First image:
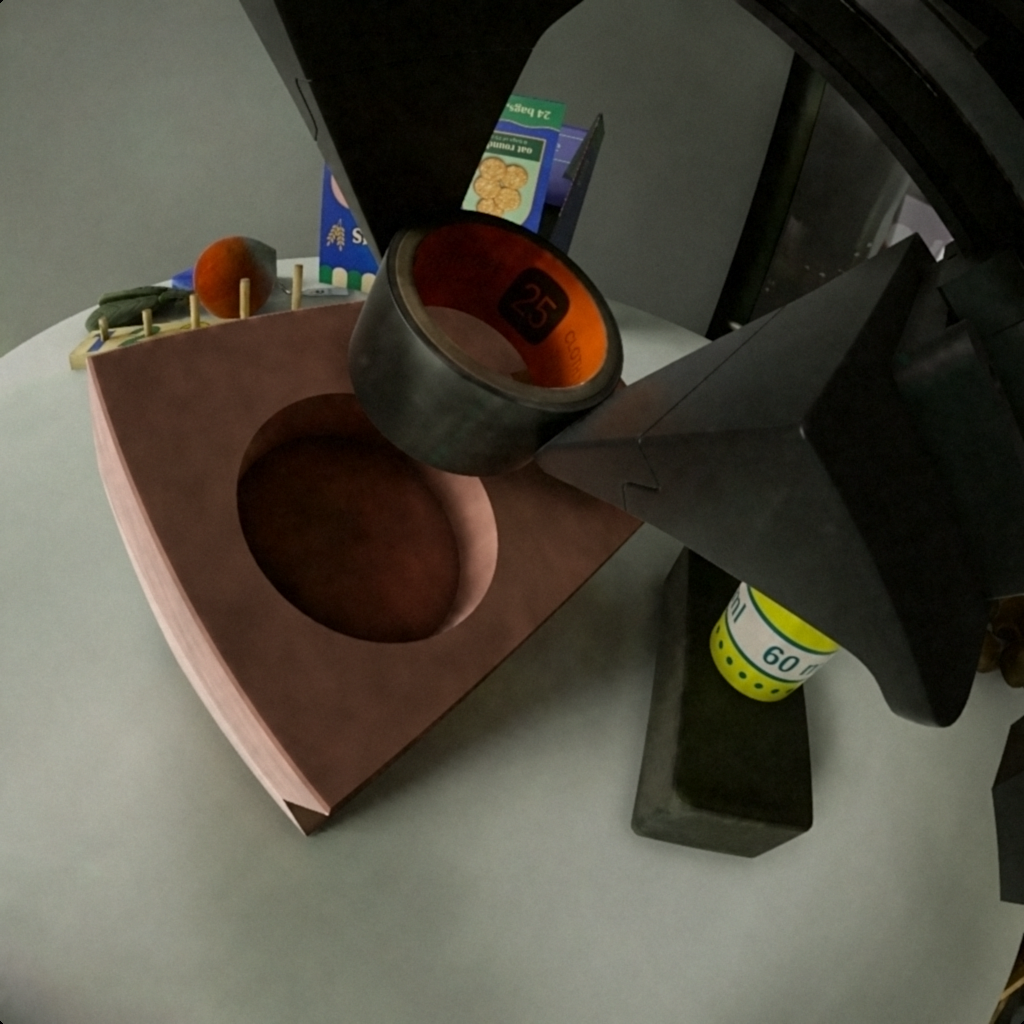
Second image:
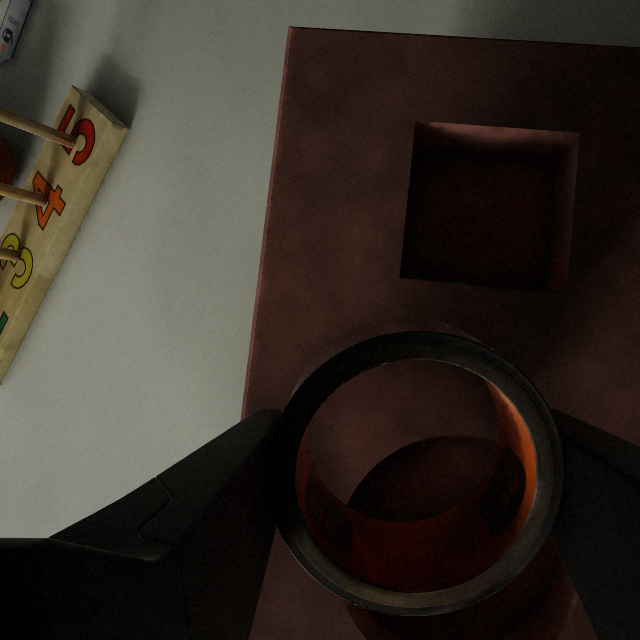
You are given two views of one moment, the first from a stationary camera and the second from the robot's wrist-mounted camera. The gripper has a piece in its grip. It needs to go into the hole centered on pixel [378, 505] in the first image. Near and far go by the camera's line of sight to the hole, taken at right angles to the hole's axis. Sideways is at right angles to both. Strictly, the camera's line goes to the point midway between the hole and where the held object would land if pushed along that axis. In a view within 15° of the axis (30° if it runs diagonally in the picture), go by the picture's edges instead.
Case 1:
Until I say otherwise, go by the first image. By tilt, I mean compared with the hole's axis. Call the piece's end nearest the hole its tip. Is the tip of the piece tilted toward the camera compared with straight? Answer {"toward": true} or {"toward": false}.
{"toward": false}
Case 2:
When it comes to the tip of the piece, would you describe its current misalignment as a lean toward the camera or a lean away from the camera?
Away
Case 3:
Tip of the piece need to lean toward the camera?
Yes
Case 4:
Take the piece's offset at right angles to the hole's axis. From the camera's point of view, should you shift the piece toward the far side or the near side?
The near side
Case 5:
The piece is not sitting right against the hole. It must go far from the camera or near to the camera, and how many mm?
Near to the camera, by 29.6 mm.
